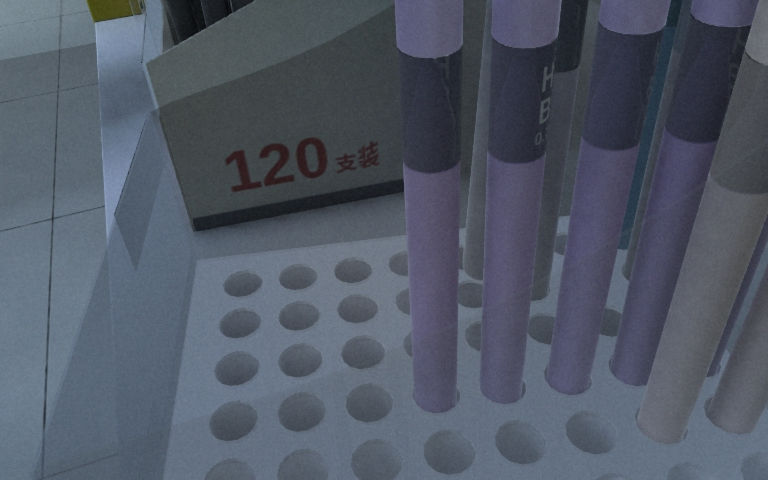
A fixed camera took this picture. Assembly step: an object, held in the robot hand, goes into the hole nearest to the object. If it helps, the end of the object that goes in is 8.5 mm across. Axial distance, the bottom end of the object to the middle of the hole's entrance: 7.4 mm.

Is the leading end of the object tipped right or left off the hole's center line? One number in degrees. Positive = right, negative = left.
-3

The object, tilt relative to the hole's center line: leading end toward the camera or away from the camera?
away

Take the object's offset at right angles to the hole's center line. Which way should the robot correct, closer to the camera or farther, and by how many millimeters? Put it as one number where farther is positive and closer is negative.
-1 mm

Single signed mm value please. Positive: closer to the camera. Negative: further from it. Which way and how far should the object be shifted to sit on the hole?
1
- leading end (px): (480, 268)
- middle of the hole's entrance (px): (473, 293)
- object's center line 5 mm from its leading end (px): (482, 254)
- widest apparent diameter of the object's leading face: 37 px
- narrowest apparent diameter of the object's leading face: 28 px
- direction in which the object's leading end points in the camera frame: [0.02, 0.67, 0.74]
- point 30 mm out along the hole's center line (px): (477, 189)
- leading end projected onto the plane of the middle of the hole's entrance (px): (479, 292)
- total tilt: 9°
